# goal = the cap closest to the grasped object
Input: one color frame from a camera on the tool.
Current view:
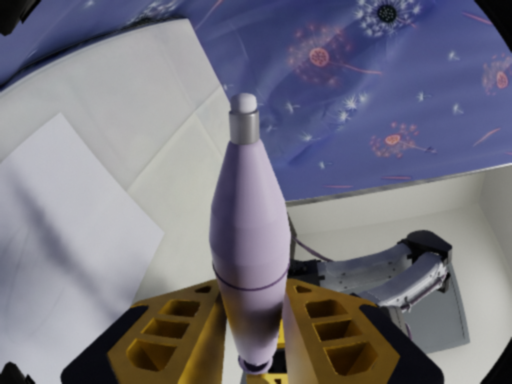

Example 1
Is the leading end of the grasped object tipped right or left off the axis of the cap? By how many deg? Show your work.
Leading end at (256, 353)
50 mm back along its center line: (254, 318)
If it were straight, that would be at (237, 339)
The difference has a component of 16.1 px right
At about 2.45 px/mm, that's 16.1 / 2.45 = 6.6 mm
Its tail end leans asin(6.6 / 50) = 8° that way, so its leading end points left
So: left, 8°
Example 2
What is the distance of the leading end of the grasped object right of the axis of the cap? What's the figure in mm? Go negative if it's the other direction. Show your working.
Leading end at (256, 353), cap at (253, 358)
Gap along the axis ≈ 15.5 mm
Pushed straight in, it lands at (260, 355)
Its miss has a component of 6.7 px right
Scale that way ≈ 1.56 px/mm
Offset = 6.7 / 1.56 = 4.3 mm
So: 4.3
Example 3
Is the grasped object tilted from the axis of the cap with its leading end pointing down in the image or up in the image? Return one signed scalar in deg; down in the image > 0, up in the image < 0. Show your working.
Leading end at (256, 353)
50 mm back along its center line: (254, 318)
If it were straight, that would be at (237, 339)
The difference has a component of 21.4 px up in the image
At about 2.31 px/mm, that's 21.4 / 2.31 = 9.3 mm
Its tail end leans asin(9.3 / 50) = 11° that way, so its leading end points down in the image
So: 11
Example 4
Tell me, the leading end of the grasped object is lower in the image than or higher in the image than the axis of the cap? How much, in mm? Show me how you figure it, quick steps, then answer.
Leading end at (256, 353), cap at (253, 358)
Gap along the axis ≈ 15.5 mm
Pushed straight in, it lands at (260, 355)
Its miss has a component of 3.1 px up in the image
Scale that way ≈ 1.45 px/mm
Offset = 3.1 / 1.45 = 2.1 mm
So: higher, 2.1 mm
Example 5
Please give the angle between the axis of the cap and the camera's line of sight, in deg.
11°
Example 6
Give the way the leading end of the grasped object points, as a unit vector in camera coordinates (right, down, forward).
[0.02, 0.83, 0.56]
